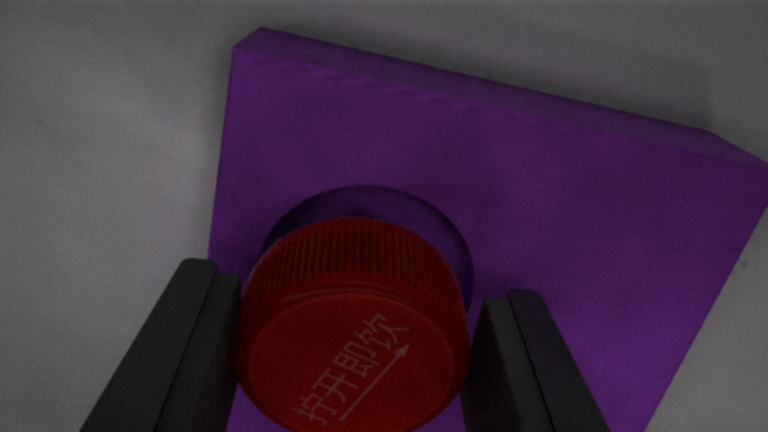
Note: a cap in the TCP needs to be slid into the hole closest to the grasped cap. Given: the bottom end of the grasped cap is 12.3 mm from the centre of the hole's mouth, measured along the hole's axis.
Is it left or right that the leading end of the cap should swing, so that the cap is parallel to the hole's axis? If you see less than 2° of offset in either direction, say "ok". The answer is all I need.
ok

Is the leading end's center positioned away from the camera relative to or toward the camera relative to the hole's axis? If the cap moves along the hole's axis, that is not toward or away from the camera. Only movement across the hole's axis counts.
Toward

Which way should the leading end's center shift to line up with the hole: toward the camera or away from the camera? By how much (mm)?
Away, 4 mm

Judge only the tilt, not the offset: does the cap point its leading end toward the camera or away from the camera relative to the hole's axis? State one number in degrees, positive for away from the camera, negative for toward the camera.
-7

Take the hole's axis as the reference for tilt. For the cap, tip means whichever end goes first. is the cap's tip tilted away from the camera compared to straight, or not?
no

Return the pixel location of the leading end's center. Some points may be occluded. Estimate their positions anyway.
(353, 305)

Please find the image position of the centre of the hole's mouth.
(365, 286)

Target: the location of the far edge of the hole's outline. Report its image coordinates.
(361, 373)

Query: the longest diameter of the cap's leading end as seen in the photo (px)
214 px

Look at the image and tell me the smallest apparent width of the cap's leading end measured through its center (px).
165 px

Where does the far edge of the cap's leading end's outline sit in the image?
(351, 381)

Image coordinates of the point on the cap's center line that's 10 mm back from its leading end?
(352, 358)

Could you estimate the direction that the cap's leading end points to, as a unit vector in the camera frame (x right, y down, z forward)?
[-0.02, -0.52, 0.85]

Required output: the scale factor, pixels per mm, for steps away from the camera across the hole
5.3

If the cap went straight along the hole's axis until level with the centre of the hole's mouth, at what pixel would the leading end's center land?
(355, 262)

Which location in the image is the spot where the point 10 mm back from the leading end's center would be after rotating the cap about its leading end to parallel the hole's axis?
(351, 350)

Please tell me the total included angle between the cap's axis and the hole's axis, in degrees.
7°
